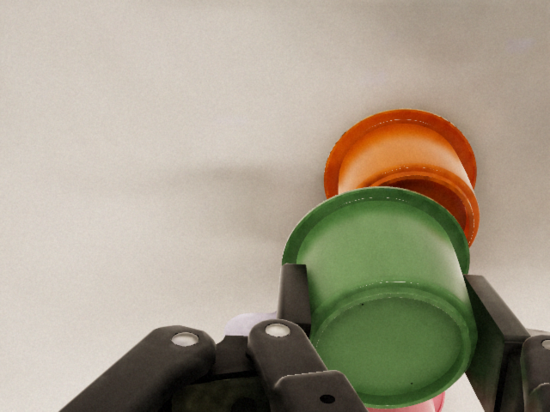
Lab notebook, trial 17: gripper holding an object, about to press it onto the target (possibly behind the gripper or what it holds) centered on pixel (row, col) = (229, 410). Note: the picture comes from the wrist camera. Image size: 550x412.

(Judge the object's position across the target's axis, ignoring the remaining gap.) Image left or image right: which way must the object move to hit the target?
Image right
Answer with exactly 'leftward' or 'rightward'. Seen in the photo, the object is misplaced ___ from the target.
leftward
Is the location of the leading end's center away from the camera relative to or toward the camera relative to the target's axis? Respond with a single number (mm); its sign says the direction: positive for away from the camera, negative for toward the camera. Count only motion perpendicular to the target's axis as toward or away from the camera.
6.8
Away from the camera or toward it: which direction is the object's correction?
Toward the camera.
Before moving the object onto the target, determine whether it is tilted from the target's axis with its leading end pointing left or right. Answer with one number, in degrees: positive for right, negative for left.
-2
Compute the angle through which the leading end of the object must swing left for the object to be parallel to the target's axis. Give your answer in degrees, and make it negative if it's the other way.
-2
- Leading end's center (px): (373, 264)
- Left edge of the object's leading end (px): (284, 280)
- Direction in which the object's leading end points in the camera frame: [0.03, -0.52, 0.85]
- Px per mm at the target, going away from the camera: 2.8
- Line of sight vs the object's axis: 37°
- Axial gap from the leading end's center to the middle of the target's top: 5.2 mm
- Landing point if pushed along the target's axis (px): (372, 254)
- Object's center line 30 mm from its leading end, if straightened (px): (382, 333)
